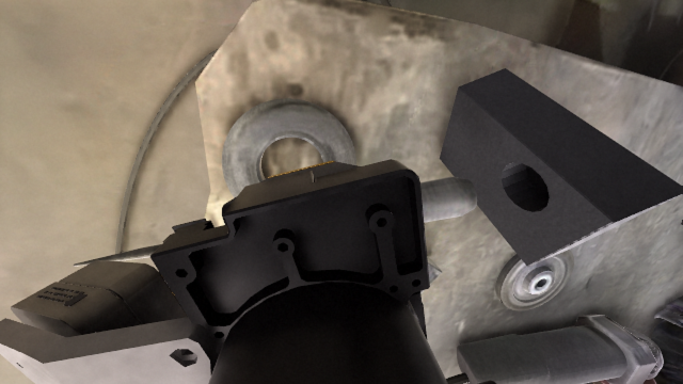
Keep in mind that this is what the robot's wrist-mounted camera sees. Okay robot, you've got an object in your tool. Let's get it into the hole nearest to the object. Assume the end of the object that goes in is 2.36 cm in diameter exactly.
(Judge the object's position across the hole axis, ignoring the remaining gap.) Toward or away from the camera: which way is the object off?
Away from the camera
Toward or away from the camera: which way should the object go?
Toward the camera
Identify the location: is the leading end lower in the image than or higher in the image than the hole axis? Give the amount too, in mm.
8 mm higher
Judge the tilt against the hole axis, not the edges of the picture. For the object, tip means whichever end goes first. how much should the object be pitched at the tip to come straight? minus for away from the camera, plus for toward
-5°
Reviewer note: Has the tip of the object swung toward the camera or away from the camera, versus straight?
The tip has swung 5° toward the camera.
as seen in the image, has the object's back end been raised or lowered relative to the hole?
it's been raised.
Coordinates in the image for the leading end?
[469, 194]
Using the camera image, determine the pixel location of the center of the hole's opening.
[522, 187]
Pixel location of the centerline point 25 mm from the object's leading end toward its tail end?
[426, 201]
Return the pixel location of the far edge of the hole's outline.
[506, 193]
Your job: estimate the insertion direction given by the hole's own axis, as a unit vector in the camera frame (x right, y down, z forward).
[0.93, -0.38, 0.03]
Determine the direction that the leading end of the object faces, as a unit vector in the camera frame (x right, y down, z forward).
[0.98, -0.19, -0.11]
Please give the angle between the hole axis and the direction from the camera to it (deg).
53
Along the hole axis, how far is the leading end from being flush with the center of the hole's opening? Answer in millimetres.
24 mm
